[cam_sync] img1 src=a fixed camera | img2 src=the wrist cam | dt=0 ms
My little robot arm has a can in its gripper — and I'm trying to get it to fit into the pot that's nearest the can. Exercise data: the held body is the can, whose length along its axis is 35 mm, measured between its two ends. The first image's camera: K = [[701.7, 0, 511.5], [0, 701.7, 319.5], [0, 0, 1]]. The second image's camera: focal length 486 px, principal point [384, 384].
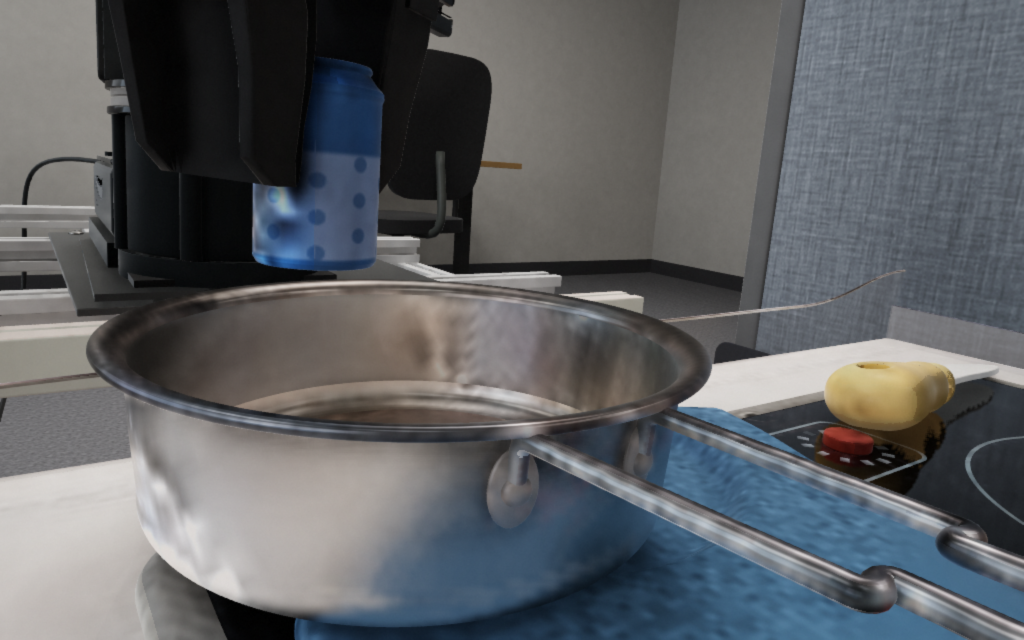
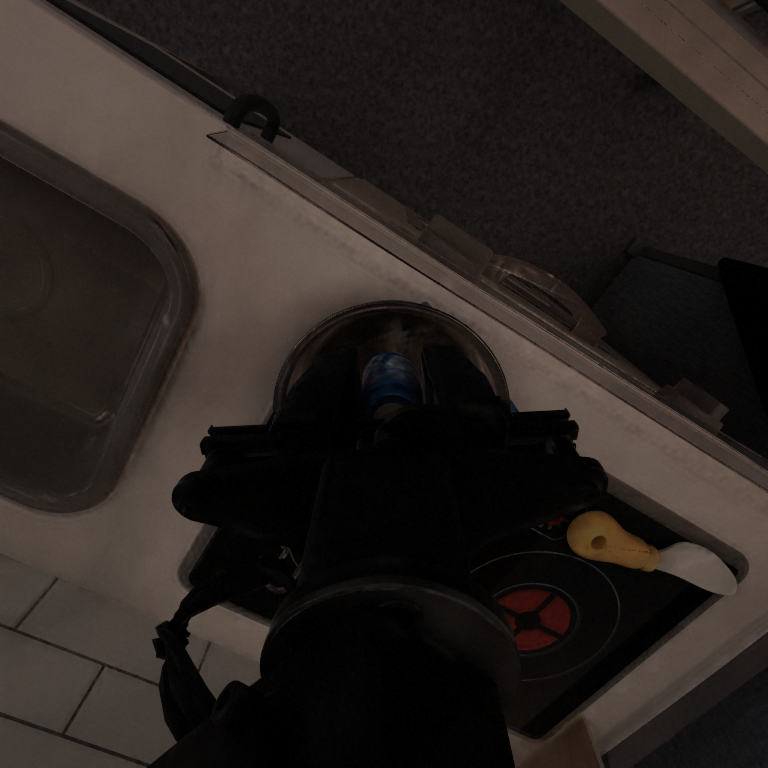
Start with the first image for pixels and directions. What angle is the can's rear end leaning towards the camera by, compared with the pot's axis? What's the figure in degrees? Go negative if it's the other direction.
-1

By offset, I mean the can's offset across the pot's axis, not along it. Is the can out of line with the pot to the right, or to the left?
left

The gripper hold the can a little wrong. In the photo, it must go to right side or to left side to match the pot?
Right side

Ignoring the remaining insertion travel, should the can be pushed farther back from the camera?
No.

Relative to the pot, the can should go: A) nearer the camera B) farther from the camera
A

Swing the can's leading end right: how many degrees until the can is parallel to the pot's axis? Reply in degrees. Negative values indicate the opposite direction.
1
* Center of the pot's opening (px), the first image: [415, 326]
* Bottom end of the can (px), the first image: [315, 262]
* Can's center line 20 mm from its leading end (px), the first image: [318, 149]
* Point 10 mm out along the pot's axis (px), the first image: [417, 269]
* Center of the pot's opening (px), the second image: [390, 417]
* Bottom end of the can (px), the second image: [391, 377]
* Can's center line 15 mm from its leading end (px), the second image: [391, 394]
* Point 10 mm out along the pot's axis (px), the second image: [390, 429]
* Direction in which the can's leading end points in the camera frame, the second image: [0.01, -0.40, 0.92]
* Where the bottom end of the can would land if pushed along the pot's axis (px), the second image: [391, 369]
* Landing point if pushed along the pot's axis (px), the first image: [315, 309]

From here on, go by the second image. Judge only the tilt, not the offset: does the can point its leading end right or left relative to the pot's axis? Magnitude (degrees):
1 deg left

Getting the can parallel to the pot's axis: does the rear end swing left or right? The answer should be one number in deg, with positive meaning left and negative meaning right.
1
